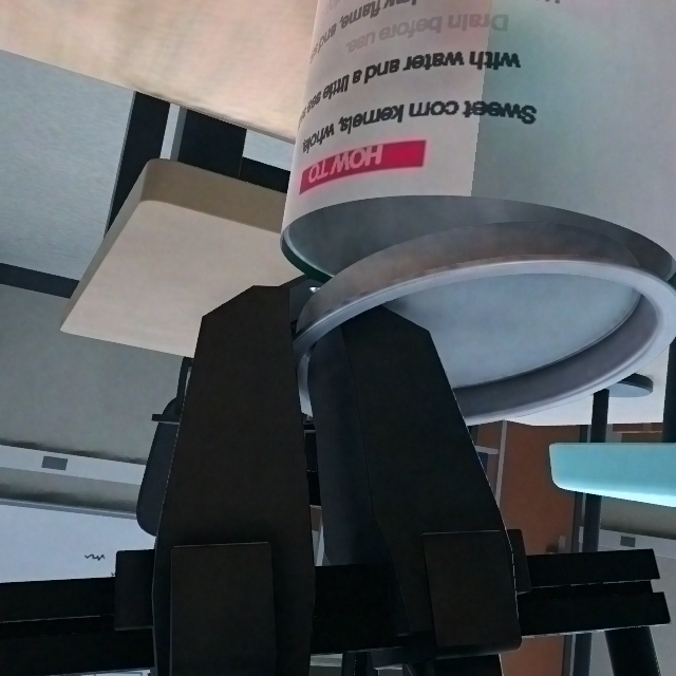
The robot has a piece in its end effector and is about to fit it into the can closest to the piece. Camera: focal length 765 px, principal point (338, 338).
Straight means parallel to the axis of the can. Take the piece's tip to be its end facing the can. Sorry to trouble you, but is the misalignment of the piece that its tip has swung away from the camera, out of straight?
Yes

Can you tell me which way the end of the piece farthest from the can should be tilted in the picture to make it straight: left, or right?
Left

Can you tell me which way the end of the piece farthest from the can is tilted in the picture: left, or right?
Right

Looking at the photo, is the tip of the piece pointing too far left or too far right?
It's pointing too far left.
